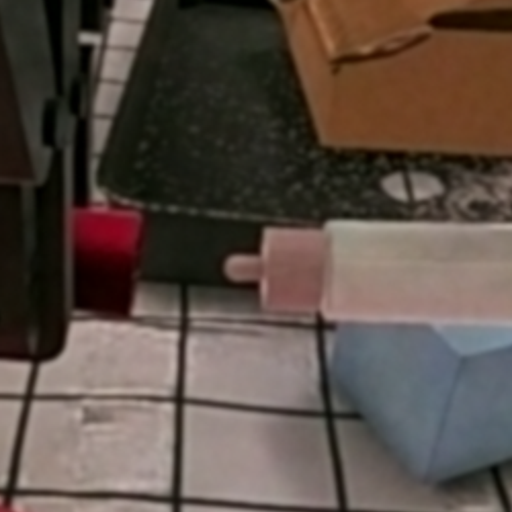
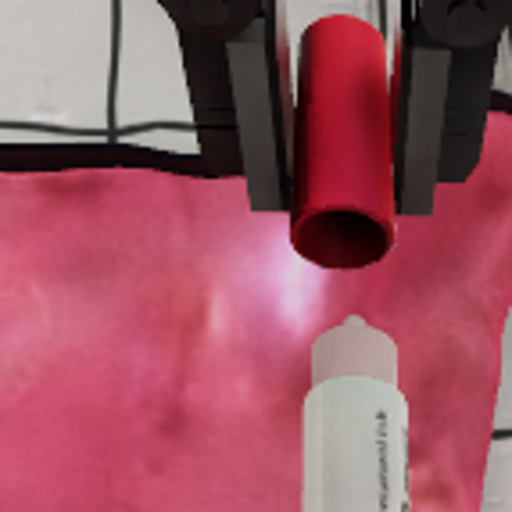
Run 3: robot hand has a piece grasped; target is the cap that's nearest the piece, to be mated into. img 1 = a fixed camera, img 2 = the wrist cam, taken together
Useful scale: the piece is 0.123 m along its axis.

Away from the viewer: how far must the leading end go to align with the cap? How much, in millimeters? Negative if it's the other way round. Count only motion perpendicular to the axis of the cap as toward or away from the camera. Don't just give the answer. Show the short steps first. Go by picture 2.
Picture 2: leading end at (354, 317), cap at (342, 240)
Picture 1: leading end at (224, 267), cap at (137, 266)
Let g be the gap along the axis, d the offset away from picture 2's camera, and s the offset to the right in picture 2
s ≈ 1.8 mm
In picture 2 it looks 10.9 mm out along the axis: 0.81 g + 0.59 d = 10.9
In picture 1 it looks -1.0 mm across the axis (down is positive): 0.8 d - 0.6 s = -1.0
Solving: g = 13.4 mm, d = 0.1 mm
Final answer: -0.1
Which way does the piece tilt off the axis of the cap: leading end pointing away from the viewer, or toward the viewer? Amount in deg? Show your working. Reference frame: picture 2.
If it were straight, the piece would be seen about 57° from end-on
It's seen about 52° from end-on
Its tail end leans 57 - 52 = 5° toward the viewer, so its leading end points away from the viewer
Final answer: away, 5°
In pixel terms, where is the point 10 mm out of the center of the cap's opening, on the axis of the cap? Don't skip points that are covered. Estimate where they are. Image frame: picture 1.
(202, 272)
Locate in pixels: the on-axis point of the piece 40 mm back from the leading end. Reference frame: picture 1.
(489, 274)
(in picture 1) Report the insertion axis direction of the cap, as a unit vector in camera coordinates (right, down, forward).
[-1.00, -0.09, 0.03]
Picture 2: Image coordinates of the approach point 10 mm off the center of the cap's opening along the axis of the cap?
(342, 297)
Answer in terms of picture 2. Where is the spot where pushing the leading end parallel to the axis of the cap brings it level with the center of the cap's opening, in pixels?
(354, 241)
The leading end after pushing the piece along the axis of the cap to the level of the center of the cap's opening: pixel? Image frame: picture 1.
(138, 259)
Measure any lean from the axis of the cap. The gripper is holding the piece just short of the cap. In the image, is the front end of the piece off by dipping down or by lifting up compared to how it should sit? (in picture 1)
down
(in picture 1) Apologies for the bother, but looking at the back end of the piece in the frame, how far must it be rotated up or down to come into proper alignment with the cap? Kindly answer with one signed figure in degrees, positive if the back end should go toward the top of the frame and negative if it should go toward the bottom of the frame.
-4°
